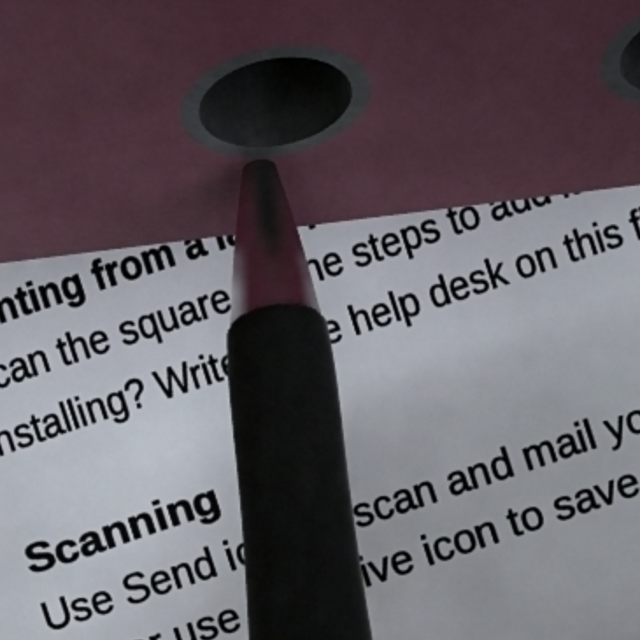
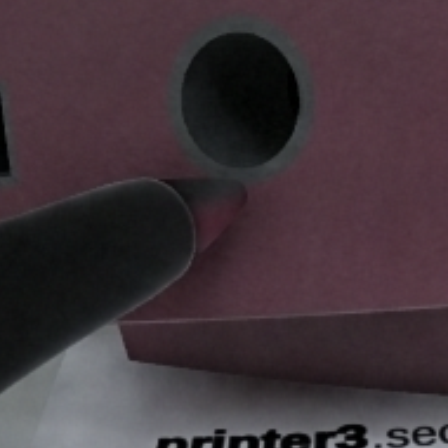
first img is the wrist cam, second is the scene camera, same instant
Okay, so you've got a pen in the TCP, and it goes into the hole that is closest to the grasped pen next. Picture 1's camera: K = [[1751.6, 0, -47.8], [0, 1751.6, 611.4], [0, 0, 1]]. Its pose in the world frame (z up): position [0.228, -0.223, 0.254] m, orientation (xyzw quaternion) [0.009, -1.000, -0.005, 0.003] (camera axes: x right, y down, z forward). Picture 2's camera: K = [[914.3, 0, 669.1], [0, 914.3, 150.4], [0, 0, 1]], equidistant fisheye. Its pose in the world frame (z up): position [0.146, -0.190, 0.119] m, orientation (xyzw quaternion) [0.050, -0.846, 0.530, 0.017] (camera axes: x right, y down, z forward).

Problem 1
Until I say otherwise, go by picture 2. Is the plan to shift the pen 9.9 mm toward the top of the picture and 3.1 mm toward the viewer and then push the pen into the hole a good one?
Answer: Yes. It's already straight, so go ahead.
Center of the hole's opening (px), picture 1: x=274, y=104
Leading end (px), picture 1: x=259, y=167
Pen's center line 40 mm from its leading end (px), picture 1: x=296, y=526
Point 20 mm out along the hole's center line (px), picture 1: x=294, y=282
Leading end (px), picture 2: x=234, y=194
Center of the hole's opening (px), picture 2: x=238, y=100
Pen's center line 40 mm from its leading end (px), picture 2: x=11, y=295
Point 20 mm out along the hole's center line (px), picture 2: x=144, y=115
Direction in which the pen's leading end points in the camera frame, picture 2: [-0.02, -0.14, 0.99]
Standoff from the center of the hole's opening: 0.6 mm
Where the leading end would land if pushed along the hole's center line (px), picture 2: x=236, y=193
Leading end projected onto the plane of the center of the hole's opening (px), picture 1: x=258, y=162
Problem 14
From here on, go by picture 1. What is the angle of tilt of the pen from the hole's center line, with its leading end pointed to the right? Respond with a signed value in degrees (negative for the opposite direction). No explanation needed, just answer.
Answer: -0.1
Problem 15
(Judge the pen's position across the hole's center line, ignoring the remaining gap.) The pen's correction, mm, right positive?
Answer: 2.2 mm
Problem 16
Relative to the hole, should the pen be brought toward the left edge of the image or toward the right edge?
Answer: It should be brought toward the right edge.
